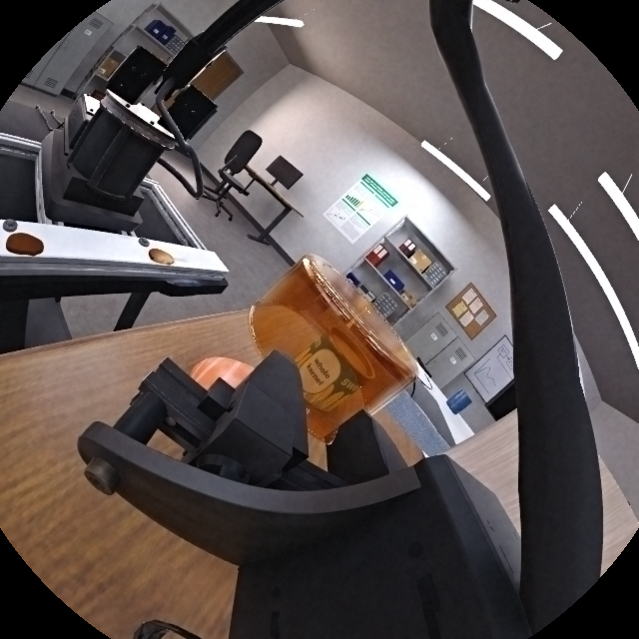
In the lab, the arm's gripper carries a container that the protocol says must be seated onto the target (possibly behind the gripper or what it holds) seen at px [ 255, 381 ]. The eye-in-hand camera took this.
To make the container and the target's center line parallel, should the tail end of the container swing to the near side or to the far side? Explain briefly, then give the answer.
If it were straight, the container would be seen about 69° from end-on
It's seen about 67° from end-on
Its tail end leans 69 - 67 = 2° to the near side, so its leading end points to the far side
So: Far side
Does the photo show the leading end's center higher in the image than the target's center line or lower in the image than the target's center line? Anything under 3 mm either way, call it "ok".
Lower
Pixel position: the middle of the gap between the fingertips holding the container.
(313, 404)
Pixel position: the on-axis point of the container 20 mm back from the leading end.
(341, 334)
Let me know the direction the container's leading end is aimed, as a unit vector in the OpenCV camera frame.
[-0.70, 0.66, 0.28]
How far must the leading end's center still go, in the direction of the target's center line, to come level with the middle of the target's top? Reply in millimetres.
34.8 mm
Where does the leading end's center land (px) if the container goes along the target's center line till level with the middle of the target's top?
(271, 395)
